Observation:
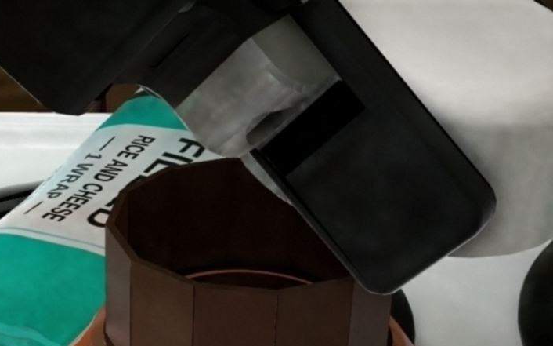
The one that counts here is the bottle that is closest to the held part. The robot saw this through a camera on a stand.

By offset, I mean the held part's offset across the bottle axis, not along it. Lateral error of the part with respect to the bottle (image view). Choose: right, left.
Right

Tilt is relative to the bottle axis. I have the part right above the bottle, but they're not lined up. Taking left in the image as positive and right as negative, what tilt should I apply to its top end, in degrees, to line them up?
10°

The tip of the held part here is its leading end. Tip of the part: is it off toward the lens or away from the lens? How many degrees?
Away from the lens, 3°

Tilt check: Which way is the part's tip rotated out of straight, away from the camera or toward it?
The tip is rotated 3° away from the camera.
